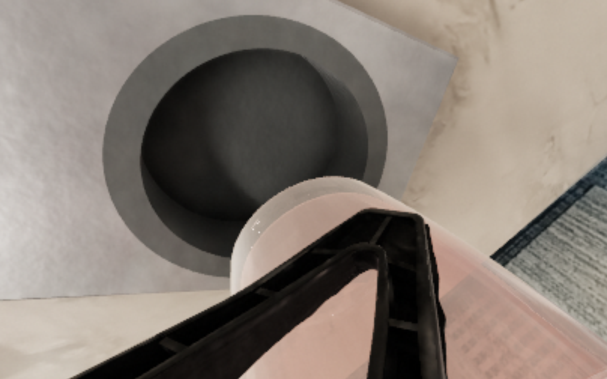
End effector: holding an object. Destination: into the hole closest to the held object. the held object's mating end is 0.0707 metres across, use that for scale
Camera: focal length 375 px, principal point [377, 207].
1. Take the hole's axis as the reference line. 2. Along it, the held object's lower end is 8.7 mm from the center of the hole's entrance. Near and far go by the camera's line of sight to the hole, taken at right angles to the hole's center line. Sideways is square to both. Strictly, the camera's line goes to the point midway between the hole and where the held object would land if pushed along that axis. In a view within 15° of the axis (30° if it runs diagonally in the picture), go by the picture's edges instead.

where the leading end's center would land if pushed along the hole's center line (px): [308, 235]
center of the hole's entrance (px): [270, 167]
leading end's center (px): [316, 248]
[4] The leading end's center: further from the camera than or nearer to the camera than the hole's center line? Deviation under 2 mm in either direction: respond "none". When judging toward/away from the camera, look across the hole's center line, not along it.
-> further
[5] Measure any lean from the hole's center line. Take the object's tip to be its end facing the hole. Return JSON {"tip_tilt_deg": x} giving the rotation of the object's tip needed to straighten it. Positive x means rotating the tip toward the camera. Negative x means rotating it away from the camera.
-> {"tip_tilt_deg": -2}
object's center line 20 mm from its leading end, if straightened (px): [339, 281]
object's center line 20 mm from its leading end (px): [339, 283]
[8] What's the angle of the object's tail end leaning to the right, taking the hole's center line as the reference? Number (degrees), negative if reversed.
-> -1
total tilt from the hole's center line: 2°
